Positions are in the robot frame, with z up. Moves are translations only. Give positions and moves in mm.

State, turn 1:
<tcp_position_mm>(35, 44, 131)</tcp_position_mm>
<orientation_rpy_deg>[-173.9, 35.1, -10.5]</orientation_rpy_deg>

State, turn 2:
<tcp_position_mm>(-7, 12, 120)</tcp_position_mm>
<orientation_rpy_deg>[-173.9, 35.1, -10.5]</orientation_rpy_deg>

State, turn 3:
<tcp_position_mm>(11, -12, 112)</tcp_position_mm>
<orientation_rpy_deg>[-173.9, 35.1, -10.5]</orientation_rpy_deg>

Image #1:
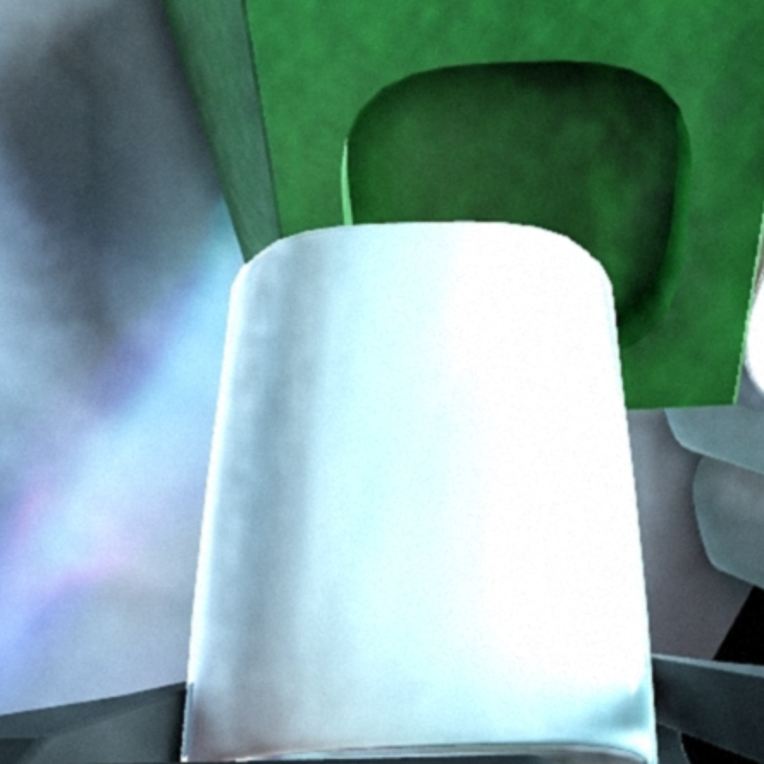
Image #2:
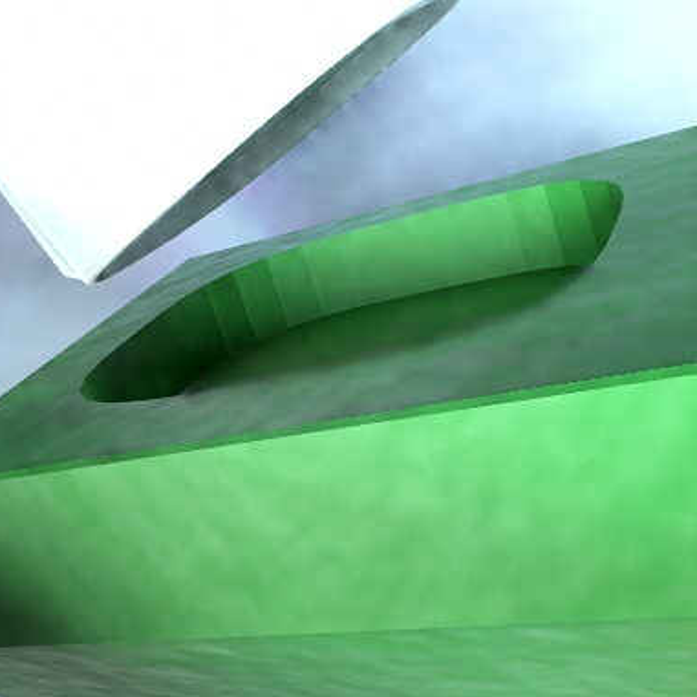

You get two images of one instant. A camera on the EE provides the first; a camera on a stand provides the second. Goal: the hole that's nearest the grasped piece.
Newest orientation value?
[-173.9, 35.1, -10.5]

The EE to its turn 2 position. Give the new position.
(-7, 12, 120)
